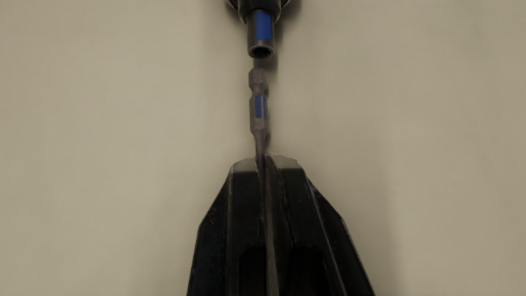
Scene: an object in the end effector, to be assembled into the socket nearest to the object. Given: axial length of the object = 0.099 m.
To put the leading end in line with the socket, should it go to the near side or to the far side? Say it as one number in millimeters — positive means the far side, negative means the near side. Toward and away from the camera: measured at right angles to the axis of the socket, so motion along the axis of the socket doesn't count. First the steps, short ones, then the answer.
Leading end at (257, 70), socket at (261, 52)
Gap along the axis ≈ 3.0 mm
Pushed straight in, it lands at (256, 63)
Its miss has a component of 11.0 px to the far side
Scale that way ≈ 1.3 px/mm
Offset = 11.0 / 1.3 = 8.5 mm
Answer: -8.5
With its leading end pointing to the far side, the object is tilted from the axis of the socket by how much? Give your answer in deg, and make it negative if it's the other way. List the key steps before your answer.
If it were straight, the object would be seen about 63° from end-on
It's seen about 61° from end-on
Its tail end leans 63 - 61 = 2° to the near side, so its leading end points to the far side
Answer: 2
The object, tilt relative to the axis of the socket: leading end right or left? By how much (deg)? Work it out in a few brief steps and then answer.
Leading end at (257, 70)
30 mm back along its center line: (259, 142)
If it were straight, that would be at (259, 143)
The difference has a component of 0.5 px right
At about 2.63 px/mm, that's 0.5 / 2.63 = 0.2 mm
Its tail end leans asin(0.2 / 30) = 0° that way
Answer: 0 degrees
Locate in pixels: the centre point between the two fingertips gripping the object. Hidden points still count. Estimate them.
(260, 161)
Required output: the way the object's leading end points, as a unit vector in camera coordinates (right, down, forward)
[-0.04, -0.97, 0.25]
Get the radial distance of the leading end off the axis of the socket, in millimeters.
8.7
